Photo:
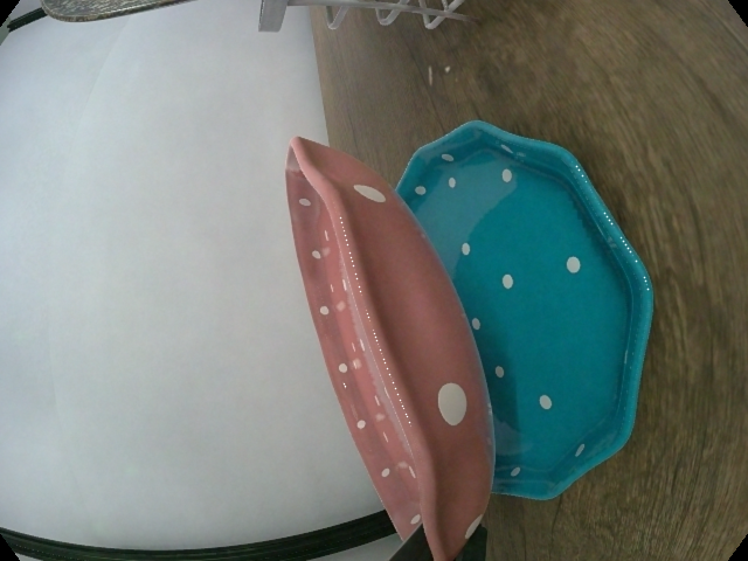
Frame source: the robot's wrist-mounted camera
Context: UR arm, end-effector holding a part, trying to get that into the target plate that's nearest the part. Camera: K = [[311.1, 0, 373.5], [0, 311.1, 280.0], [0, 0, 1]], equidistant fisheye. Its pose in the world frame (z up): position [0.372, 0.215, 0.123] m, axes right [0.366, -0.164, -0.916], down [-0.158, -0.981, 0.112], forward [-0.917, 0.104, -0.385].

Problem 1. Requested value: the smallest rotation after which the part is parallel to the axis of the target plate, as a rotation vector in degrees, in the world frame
[-8, 8, 0]
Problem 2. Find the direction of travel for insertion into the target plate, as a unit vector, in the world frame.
[0.00, 0.00, -1.00]
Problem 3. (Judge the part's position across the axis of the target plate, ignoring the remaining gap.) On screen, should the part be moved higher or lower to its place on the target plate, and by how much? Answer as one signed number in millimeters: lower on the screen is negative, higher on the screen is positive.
+4.9 mm
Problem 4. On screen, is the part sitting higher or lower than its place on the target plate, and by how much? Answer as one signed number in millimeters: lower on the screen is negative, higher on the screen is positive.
-4.9 mm
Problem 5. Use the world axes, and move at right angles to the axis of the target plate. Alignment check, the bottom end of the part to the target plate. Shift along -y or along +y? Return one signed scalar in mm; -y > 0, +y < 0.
-5.8
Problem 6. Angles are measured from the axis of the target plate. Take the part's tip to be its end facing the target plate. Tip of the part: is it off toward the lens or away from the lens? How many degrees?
Toward the lens, 8.7°
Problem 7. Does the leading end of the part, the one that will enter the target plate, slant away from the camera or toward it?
toward
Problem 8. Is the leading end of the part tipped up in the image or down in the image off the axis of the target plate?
Up
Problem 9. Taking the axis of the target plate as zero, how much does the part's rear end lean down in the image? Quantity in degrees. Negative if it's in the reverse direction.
6.6
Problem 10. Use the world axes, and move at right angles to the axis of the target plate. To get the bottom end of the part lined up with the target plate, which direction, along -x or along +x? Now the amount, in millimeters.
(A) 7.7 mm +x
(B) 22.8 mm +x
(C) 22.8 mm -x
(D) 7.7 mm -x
A
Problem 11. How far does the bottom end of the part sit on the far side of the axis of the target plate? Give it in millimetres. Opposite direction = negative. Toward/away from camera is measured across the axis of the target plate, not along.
8.3
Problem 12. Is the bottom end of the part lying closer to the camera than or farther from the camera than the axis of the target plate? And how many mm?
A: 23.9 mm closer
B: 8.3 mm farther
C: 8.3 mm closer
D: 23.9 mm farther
B
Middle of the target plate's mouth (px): (457, 323)
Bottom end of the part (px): (385, 349)
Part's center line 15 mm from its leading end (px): (355, 359)
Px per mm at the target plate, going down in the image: 1.9
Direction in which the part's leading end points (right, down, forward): [0.93, -0.26, 0.27]
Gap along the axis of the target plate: 39.2 mm
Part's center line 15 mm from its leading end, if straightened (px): (355, 355)
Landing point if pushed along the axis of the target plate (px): (450, 334)
